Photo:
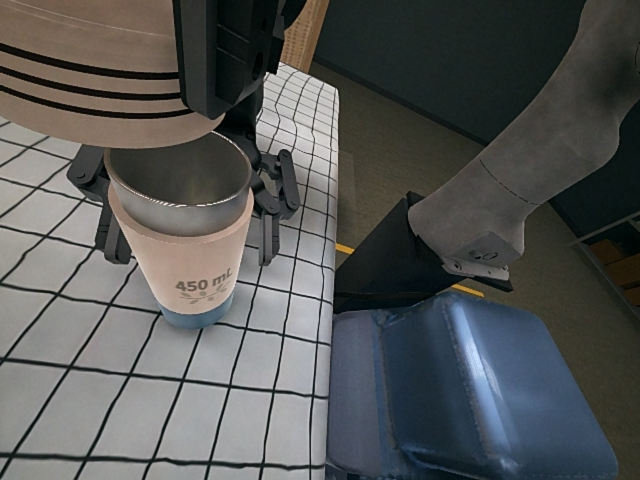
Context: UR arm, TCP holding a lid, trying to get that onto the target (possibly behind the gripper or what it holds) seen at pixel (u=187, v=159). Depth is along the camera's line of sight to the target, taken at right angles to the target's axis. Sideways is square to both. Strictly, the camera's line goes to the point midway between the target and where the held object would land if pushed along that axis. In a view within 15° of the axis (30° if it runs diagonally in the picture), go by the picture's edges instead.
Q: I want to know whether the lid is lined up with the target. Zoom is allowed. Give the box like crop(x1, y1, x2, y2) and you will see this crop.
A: crop(0, 0, 370, 370)
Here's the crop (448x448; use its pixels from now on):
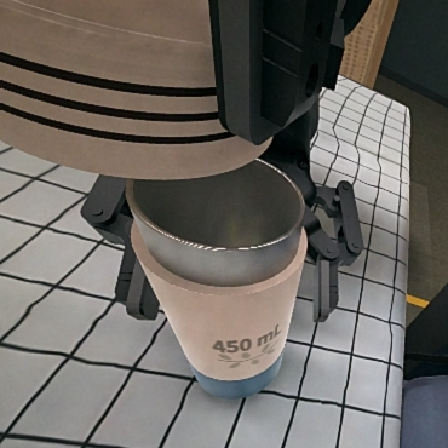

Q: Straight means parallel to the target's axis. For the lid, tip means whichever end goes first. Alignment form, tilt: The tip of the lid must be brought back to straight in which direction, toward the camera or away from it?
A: The tip must be brought back 2° toward the camera.

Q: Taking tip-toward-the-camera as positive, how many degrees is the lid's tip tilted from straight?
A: -2 degrees

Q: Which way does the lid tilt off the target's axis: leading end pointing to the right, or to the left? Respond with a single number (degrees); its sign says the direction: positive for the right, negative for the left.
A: 1

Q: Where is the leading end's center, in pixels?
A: (145, 98)

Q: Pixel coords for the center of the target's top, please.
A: (226, 192)

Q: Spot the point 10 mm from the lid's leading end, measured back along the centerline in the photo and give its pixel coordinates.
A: (132, 54)

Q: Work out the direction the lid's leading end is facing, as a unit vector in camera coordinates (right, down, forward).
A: [-0.36, 0.52, 0.78]

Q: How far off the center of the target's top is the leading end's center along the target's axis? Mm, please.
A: 25.9 mm

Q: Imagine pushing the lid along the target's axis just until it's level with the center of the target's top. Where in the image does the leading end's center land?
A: (168, 181)

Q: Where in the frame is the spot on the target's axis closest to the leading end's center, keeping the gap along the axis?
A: (220, 119)
